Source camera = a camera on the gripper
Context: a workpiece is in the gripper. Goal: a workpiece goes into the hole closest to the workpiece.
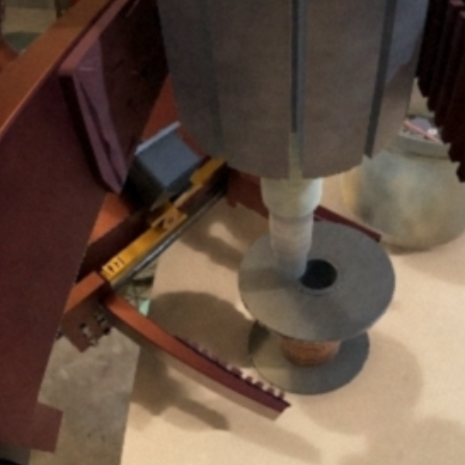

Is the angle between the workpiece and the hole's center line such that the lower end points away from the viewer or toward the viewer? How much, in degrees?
away, 10°
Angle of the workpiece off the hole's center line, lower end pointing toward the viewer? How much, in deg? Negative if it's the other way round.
-10
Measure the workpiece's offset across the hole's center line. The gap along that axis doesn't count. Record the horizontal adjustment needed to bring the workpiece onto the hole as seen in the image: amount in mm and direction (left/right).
9 mm right
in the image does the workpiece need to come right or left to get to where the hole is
right
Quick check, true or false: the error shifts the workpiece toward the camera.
True
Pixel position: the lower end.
[290, 268]
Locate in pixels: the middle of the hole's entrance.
[317, 273]
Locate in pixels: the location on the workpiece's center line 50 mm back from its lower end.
[291, 182]
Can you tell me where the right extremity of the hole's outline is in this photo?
[337, 274]
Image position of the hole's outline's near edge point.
[316, 289]
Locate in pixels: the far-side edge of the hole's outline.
[317, 259]
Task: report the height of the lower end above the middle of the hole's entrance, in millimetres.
6 mm
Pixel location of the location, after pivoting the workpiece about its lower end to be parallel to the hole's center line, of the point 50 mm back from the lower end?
[293, 159]
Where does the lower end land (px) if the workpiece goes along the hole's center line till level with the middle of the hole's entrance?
[290, 277]
